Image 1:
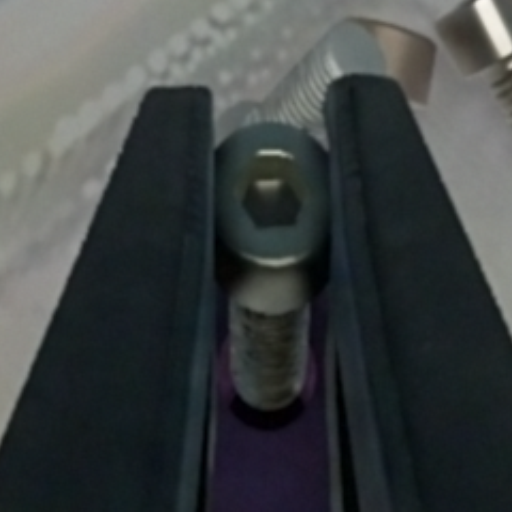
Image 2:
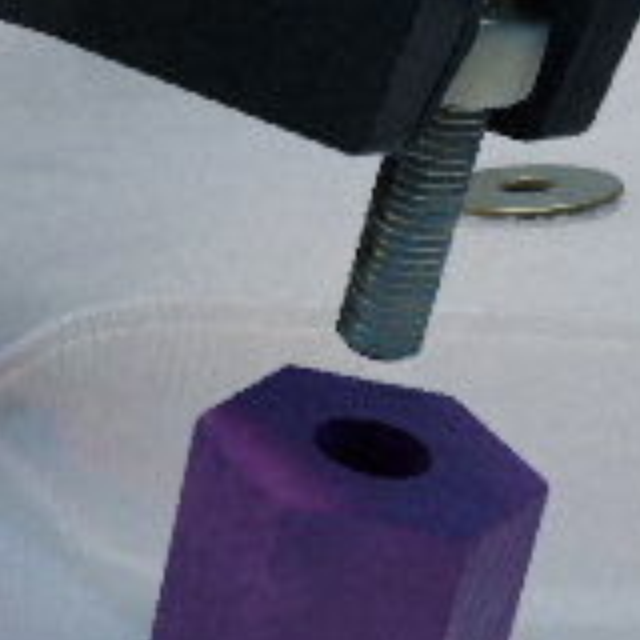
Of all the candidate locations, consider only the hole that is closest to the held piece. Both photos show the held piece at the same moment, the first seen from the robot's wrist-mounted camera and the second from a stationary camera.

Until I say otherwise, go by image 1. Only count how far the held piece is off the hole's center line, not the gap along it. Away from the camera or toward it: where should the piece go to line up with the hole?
Away from it
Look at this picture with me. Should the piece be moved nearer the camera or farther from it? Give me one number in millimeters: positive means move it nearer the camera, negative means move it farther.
-2.0 mm
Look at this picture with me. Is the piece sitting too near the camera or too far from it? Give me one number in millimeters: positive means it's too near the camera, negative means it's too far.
+2.0 mm
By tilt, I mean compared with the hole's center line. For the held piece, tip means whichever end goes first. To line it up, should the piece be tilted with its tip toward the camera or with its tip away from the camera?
Tilt it 4.8° with its tip away from the camera.
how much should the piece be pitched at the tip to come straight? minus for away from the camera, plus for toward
-4.8°
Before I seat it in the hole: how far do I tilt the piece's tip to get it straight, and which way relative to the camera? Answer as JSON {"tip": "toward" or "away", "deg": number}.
{"tip": "away", "deg": 4.8}
